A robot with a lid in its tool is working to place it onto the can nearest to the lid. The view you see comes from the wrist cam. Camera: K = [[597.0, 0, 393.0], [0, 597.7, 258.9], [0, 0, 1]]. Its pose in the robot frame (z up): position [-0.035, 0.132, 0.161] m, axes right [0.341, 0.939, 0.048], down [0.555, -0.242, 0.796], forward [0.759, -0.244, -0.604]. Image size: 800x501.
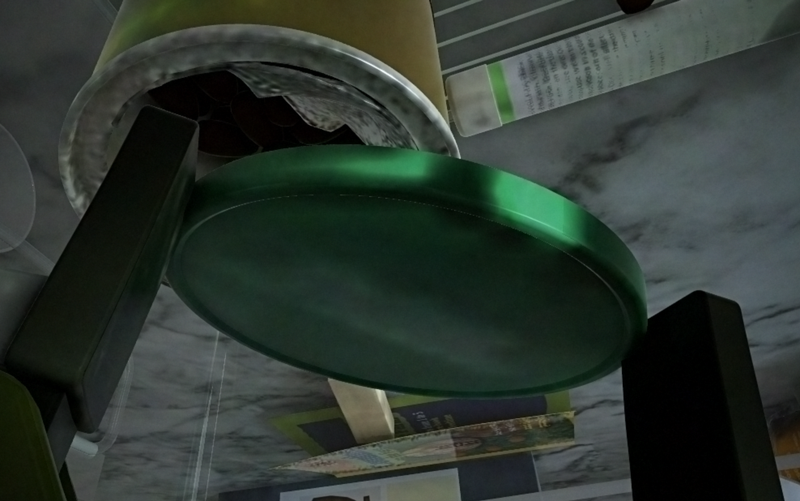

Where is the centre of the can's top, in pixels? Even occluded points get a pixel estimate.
[271, 207]
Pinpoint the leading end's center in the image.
[400, 295]
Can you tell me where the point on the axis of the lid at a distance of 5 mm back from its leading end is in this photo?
[396, 319]
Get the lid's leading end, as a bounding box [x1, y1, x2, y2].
[171, 143, 646, 374]
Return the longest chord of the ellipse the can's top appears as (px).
409 px
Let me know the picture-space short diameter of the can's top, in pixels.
273 px
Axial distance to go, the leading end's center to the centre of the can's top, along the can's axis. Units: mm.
28 mm
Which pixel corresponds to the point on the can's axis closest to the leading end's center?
[261, 314]
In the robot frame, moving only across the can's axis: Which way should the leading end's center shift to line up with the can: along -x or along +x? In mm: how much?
-x, 5 mm
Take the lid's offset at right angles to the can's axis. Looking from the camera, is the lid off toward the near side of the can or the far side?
Near side
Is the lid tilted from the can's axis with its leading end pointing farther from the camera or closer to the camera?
closer
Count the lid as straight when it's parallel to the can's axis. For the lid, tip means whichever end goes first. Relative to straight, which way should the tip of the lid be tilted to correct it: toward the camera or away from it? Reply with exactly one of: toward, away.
away
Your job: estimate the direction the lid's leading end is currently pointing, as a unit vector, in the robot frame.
[-0.07, 0.24, -0.97]
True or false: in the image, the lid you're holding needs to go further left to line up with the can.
True
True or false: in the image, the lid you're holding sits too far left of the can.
False
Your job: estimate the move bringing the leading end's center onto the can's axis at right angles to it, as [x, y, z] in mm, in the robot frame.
[-4.8, -27.3, 0.0]
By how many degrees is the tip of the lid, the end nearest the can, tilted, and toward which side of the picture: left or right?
11° to the right
